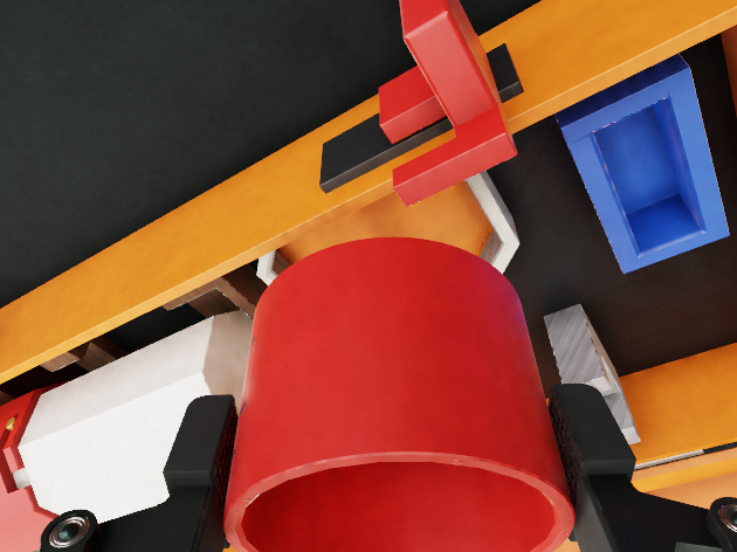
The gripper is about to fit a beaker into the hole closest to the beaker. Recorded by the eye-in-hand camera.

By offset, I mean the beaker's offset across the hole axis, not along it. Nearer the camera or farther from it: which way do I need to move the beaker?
Farther from it.
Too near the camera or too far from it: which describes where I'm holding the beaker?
Too near the camera.
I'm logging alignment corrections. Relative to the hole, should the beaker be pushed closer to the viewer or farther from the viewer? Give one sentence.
It should be pushed farther from the viewer.
